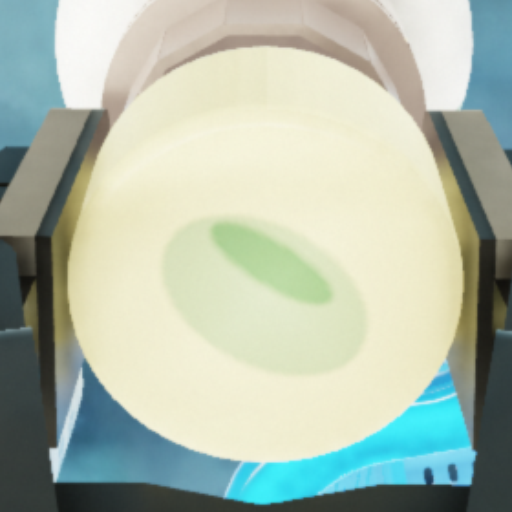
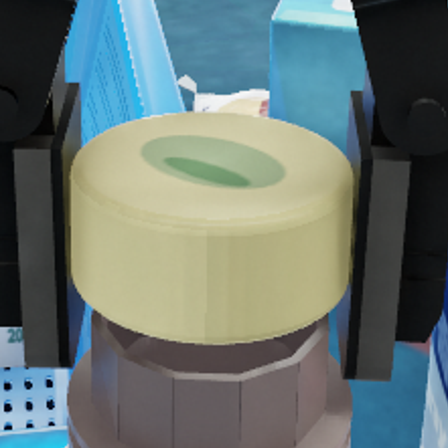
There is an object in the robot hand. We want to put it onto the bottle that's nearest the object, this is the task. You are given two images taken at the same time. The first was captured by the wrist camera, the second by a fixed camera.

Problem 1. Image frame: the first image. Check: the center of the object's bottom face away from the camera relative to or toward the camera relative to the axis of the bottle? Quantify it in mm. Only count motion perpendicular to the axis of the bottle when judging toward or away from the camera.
away, 4.2 mm

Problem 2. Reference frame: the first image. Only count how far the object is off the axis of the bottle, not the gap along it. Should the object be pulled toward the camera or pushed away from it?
pulled

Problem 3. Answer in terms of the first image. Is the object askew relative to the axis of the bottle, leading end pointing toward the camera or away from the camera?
toward

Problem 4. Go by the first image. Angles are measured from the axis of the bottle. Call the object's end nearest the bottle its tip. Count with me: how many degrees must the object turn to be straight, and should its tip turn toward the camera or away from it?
5 degrees, away from the camera.

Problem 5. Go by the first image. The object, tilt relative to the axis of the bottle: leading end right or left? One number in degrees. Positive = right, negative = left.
0
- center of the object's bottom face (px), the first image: [265, 207]
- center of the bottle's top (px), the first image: [264, 164]
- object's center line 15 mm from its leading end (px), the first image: [265, 280]
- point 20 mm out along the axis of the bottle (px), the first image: [263, 240]
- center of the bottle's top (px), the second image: [209, 305]
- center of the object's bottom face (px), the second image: [209, 274]
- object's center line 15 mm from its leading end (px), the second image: [211, 180]
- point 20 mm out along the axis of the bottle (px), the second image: [211, 183]
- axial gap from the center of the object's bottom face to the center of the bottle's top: 2.5 mm
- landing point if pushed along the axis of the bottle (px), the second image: [209, 289]
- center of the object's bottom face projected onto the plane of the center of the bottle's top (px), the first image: [265, 198]

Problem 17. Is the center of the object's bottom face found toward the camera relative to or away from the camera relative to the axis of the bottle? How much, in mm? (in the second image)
away, 4.2 mm
